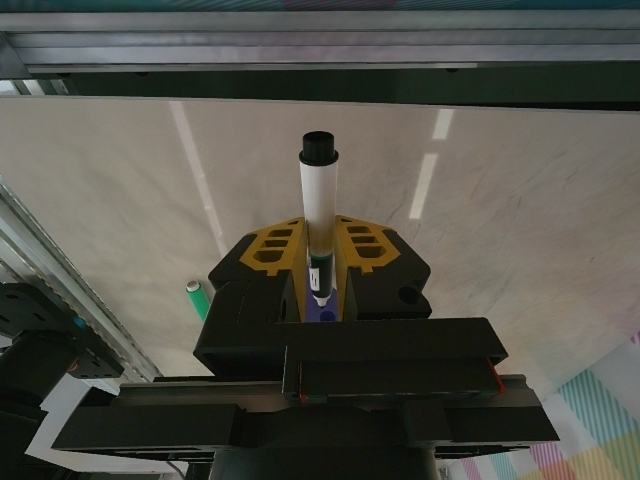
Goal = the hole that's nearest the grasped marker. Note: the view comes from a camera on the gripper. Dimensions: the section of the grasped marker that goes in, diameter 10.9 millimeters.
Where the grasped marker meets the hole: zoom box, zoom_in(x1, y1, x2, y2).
zoom_in(270, 250, 370, 350)
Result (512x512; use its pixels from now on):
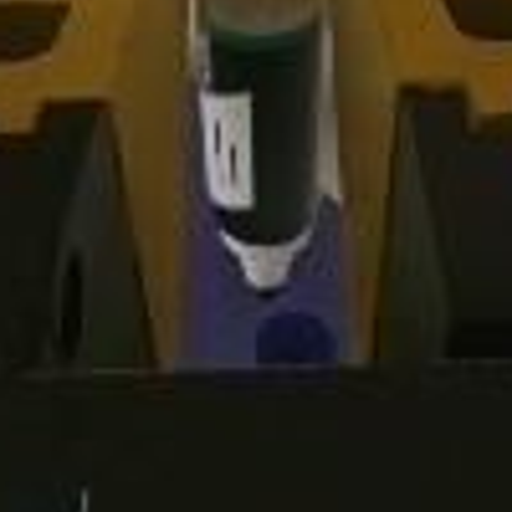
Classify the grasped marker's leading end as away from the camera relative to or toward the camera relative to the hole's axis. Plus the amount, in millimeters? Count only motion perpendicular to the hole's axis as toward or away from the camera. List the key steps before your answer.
Leading end at (266, 296), hole at (295, 347)
Gap along the axis ≈ 8.1 mm
Pushed straight in, it lands at (266, 328)
Its miss has a component of 18.1 px away from the camera
Scale that way ≈ 5.37 px/mm
Offset = 18.1 / 5.37 = 3.4 mm
=> 3.4 mm away
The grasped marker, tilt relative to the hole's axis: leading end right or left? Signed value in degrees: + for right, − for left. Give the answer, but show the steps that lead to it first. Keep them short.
Leading end at (266, 296)
50 mm back along its center line: (262, 92)
If it were straight, that would be at (267, 54)
The difference has a component of 4.1 px left
At about 7.73 px/mm, that's 4.1 / 7.73 = 0.5 mm
Its rear end leans asin(0.5 / 50) = 1° that way, so its leading end points right
=> 1
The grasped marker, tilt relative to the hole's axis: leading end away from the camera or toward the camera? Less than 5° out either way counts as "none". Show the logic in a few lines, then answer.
Leading end at (266, 296)
50 mm back along its center line: (262, 92)
If it were straight, that would be at (267, 54)
The difference has a component of 35.2 px toward the camera
At about 5.21 px/mm, that's 35.2 / 5.21 = 6.8 mm
Its rear end leans asin(6.8 / 50) = 8° that way, so its leading end points away from the camera
=> Away
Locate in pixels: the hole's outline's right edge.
(337, 348)
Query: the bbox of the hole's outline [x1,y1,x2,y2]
[253, 312, 337, 384]
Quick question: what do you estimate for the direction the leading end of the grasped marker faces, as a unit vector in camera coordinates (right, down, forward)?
[0.02, 0.72, 0.69]
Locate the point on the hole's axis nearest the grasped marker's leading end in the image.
(296, 315)
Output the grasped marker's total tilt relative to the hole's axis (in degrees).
8
